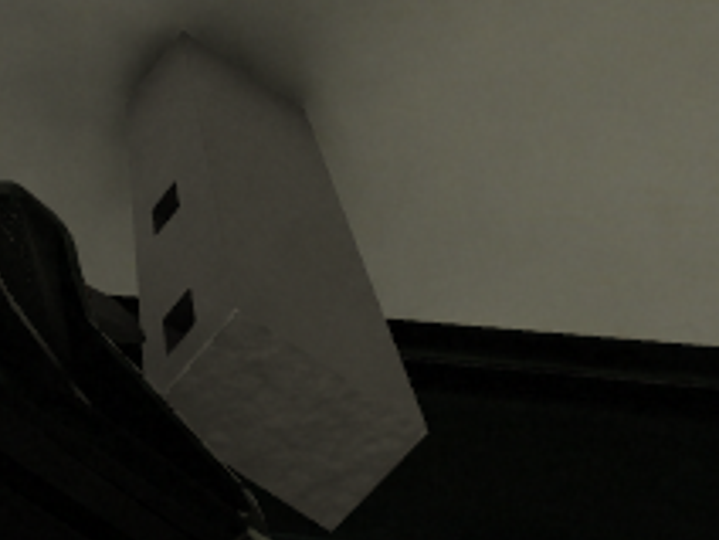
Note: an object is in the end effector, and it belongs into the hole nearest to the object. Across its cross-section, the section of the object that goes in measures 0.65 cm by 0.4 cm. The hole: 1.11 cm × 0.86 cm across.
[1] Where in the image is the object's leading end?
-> (141, 334)

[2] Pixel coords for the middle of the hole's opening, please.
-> (178, 321)

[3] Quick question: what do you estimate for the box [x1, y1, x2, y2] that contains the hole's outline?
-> [162, 286, 195, 357]

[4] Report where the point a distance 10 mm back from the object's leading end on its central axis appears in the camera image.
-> (101, 314)

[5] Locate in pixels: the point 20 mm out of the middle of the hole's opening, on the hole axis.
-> (84, 260)

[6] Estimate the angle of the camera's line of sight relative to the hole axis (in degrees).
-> 68

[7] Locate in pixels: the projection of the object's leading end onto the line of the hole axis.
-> (154, 305)

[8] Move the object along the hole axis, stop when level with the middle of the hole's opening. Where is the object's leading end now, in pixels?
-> (166, 349)

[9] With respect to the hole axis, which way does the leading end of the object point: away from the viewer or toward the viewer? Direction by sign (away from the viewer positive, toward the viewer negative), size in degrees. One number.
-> 22

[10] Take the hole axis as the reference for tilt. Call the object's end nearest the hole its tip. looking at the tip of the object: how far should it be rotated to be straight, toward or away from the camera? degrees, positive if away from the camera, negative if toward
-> -22°

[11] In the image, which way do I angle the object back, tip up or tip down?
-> Tip down

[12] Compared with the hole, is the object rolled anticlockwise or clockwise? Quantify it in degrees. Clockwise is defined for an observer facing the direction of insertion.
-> Unclear from this view: somewhere between 15° clockwise and 27° anticlockwise. A closer look or another angle would help.

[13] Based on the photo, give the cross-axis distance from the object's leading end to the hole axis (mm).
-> 5.4
